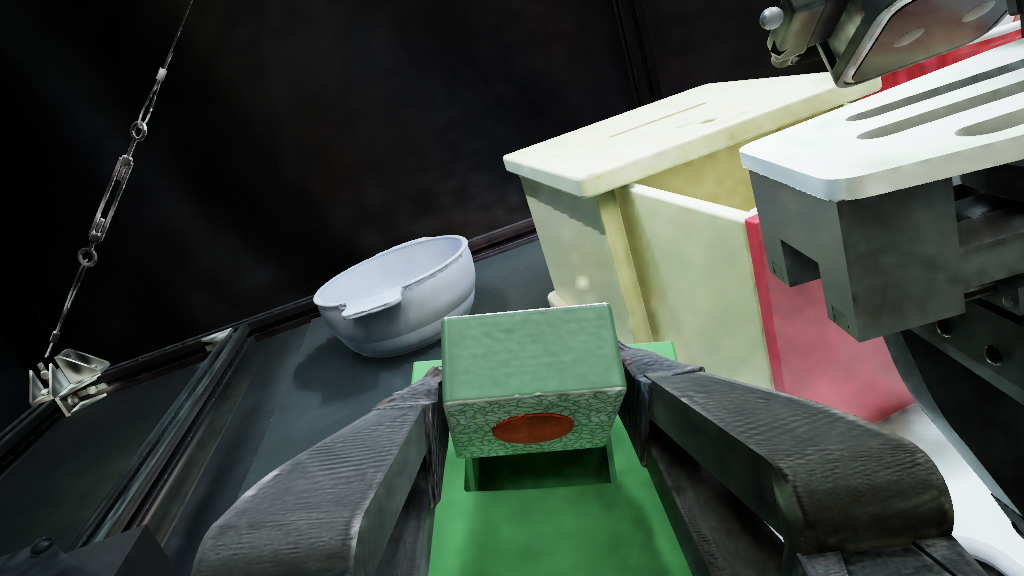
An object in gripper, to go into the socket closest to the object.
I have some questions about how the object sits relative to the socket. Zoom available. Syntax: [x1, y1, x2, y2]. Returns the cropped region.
[400, 276, 700, 576]
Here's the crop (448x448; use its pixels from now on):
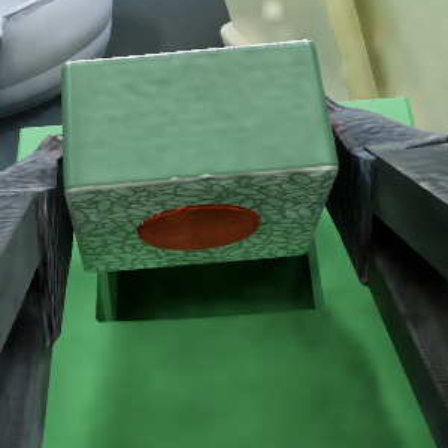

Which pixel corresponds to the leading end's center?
(190, 204)

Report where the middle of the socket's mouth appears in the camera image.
(205, 255)

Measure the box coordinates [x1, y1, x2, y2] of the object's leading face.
[80, 137, 307, 275]

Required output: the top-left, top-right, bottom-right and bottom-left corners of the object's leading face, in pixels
(80, 155), (287, 137), (307, 255), (84, 275)

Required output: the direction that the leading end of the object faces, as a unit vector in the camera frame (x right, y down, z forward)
[0.02, 0.52, 0.85]

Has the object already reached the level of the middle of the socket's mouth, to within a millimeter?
No

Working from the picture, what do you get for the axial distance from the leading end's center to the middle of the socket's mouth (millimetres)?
9.3 mm

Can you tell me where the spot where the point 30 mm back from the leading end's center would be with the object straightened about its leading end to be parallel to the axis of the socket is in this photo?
(171, 97)

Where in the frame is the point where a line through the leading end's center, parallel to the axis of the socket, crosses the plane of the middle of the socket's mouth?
(194, 231)

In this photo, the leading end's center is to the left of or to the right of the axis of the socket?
Left

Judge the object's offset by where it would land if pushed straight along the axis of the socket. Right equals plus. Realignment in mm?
1.3 mm

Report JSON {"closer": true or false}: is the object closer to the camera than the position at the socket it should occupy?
{"closer": false}

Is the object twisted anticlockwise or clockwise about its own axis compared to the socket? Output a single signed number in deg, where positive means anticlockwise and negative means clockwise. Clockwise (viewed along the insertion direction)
2.9

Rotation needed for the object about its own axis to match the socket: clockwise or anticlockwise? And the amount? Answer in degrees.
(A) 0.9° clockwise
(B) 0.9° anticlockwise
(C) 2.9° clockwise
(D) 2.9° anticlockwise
C

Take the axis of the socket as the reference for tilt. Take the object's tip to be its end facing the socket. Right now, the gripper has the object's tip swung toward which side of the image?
Left

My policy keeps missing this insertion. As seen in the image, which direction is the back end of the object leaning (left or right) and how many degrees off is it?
Right, 3.6 degrees

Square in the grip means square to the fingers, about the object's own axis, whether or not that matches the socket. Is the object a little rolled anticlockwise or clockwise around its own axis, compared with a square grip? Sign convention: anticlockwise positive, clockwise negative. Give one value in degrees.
-0.9

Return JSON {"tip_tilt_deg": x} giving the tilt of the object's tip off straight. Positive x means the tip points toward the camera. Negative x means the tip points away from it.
{"tip_tilt_deg": -11.9}

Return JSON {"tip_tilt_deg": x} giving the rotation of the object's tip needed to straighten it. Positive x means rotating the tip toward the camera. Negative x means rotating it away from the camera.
{"tip_tilt_deg": 11.9}

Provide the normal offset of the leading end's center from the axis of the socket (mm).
5.2 mm
